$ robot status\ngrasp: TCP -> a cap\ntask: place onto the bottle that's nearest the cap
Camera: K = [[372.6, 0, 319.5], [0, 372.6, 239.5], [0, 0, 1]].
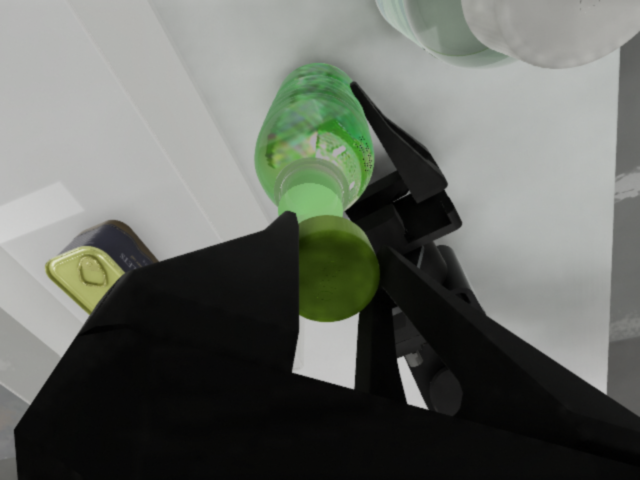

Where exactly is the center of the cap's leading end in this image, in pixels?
[325, 260]
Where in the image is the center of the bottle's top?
[310, 212]
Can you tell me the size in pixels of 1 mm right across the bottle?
2.5
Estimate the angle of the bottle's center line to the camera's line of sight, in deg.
31
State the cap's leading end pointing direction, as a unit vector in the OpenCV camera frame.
[-0.07, -0.38, 0.92]
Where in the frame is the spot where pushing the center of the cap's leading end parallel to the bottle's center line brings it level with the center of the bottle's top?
[326, 208]
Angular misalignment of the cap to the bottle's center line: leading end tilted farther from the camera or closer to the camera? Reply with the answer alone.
Farther
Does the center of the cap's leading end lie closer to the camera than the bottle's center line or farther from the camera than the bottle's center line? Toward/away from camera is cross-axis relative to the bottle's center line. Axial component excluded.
Closer
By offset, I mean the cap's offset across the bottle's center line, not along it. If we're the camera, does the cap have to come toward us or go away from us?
away from us
